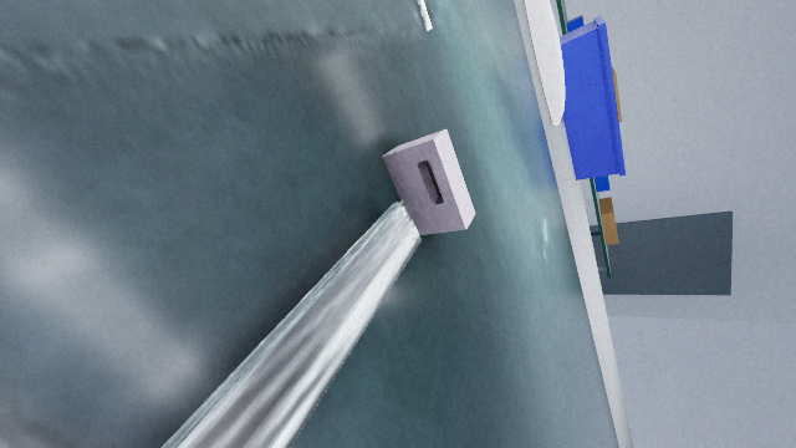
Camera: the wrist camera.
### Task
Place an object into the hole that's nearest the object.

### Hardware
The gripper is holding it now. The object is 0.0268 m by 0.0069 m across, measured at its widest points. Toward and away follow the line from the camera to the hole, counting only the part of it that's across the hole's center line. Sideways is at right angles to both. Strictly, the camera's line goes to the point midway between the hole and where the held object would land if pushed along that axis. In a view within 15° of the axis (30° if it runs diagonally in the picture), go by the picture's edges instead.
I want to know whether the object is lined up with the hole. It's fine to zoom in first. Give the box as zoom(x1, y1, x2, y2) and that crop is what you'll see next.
zoom(240, 130, 510, 400)
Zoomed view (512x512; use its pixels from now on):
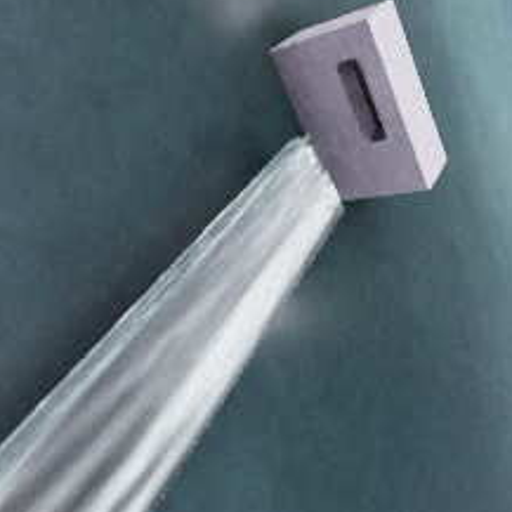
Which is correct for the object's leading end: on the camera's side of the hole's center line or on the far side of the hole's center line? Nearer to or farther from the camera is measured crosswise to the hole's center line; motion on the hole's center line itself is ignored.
Far side
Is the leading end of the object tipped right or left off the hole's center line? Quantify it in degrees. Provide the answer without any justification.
Left, 2 degrees
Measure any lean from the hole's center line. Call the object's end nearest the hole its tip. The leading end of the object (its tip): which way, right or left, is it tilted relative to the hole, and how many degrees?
Left, 2°
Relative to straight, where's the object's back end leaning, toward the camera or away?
It's leaning toward the camera.
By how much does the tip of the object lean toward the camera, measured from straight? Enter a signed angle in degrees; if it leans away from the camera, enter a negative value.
-4°
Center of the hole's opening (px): (361, 102)
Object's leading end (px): (318, 175)
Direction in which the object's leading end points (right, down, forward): [0.39, -0.48, 0.78]
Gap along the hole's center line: 24.5 mm
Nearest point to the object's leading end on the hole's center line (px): (328, 136)
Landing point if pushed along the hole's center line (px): (351, 138)
